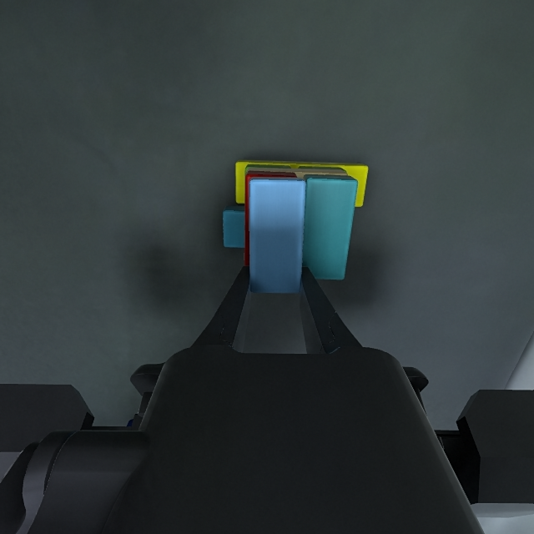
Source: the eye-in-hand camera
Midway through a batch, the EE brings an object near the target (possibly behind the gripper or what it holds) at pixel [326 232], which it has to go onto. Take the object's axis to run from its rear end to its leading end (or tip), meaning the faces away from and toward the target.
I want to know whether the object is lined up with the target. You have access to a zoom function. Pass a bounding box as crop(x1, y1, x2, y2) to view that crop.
crop(180, 130, 460, 410)
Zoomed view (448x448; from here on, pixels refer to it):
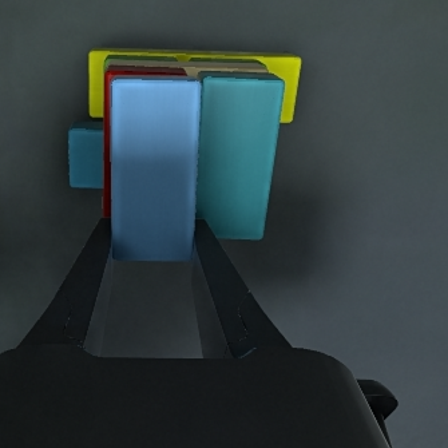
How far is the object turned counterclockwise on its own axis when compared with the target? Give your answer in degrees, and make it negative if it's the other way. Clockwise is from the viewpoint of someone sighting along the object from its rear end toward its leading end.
1
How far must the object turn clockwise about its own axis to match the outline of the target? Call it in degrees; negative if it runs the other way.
1
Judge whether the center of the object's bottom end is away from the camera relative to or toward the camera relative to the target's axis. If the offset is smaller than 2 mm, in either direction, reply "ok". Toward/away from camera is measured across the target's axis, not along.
toward
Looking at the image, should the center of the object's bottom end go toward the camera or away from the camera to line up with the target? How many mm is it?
10 mm away
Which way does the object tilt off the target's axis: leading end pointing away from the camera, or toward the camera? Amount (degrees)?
4° away
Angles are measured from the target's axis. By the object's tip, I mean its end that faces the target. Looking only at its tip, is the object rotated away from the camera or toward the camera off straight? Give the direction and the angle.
Away from the camera, 4°
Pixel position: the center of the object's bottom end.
(152,164)
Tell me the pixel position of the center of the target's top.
(234,164)
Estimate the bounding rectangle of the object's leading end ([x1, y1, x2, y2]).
[112, 74, 196, 243]
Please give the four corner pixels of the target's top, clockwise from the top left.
(201,76), (287,79), (264,241), (188,239)
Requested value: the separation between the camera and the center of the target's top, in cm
17.4 cm
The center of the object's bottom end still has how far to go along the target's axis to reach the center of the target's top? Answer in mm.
3 mm
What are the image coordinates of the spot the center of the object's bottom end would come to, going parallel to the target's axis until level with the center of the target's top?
(152,161)
